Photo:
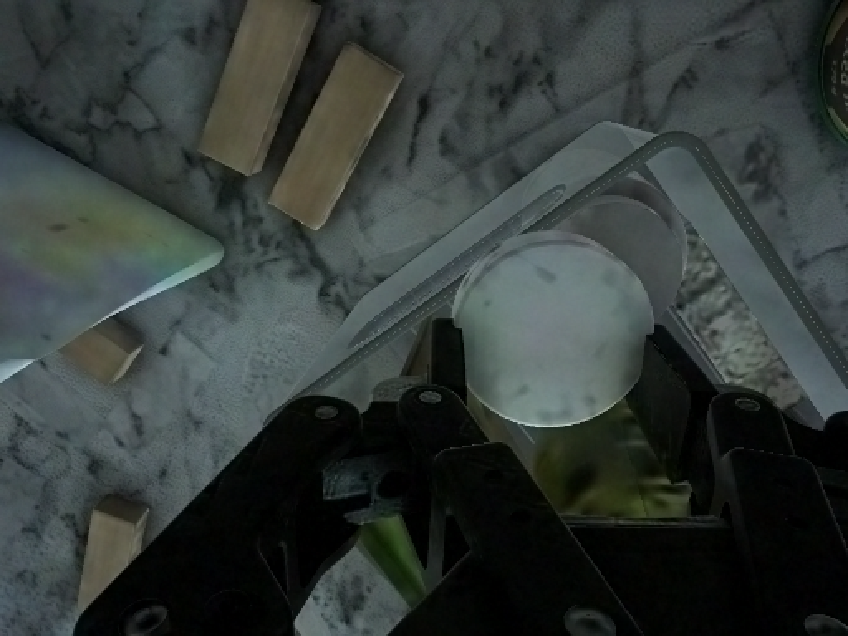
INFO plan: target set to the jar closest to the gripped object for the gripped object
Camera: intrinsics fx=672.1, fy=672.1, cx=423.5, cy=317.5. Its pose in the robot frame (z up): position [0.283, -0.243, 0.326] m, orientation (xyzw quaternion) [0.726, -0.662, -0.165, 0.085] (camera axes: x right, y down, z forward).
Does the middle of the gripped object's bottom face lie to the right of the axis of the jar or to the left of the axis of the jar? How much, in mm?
Left, 20.6 mm
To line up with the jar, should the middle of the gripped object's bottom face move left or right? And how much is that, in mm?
Right, 20.6 mm
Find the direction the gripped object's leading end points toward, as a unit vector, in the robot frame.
[-0.06, 0.11, -0.99]
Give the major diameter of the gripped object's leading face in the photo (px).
188 px
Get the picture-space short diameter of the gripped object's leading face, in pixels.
172 px
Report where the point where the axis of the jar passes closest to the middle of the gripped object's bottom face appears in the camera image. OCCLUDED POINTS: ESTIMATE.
(629, 311)
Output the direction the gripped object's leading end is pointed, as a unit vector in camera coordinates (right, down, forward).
[0.01, -0.29, 0.96]
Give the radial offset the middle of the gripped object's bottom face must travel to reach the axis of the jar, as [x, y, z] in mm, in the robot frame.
[5.1, -20.2, 0.0]
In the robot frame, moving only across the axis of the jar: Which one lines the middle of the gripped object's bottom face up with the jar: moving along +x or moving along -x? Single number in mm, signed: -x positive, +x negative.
-5.1
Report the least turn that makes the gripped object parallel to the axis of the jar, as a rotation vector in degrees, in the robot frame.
[-6, -4, 0]
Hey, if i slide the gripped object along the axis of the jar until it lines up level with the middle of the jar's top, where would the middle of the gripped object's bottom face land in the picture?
(539, 281)
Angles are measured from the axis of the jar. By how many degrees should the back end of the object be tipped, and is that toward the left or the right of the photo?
7°, toward the left.
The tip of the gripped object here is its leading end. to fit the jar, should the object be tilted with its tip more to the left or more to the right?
right
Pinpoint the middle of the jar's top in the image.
(611, 272)
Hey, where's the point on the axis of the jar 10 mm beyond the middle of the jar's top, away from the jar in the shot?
(615, 282)
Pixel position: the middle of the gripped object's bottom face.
(544, 321)
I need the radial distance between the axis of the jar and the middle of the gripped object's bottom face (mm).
20.9 mm
